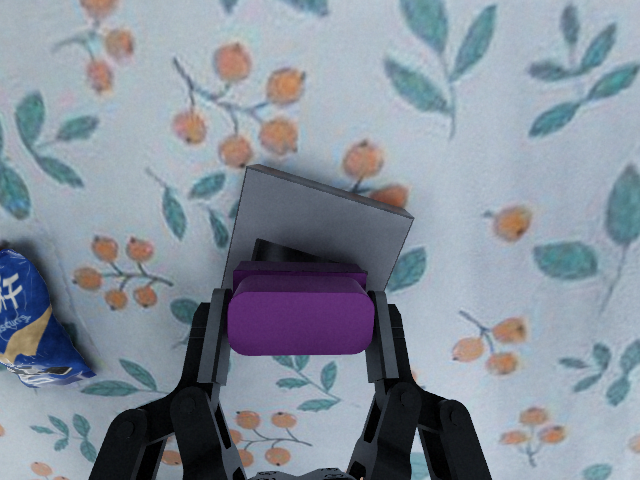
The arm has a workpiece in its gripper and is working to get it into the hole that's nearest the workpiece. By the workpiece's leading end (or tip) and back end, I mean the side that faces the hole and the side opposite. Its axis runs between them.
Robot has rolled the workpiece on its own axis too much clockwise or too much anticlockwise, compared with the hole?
anticlockwise
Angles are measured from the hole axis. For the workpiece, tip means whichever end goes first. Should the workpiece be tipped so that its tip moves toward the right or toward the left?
Its tip should move toward the right.
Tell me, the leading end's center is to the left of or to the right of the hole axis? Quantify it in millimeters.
2 mm left
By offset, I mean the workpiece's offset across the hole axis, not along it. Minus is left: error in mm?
-2 mm
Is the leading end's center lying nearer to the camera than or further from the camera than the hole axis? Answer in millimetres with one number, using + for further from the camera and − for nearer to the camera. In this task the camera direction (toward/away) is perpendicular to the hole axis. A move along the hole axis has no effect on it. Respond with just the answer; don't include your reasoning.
1
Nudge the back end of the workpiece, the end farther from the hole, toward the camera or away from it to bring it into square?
Away from it
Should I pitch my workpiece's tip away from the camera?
No.
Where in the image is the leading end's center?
(298, 290)
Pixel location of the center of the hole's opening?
(304, 281)
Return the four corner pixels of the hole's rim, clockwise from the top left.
(256, 237), (368, 271), (349, 321), (243, 290)
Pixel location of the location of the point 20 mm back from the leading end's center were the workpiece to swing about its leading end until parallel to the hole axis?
(293, 309)
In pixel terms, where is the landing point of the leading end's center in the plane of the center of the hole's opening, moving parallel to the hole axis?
(301, 282)
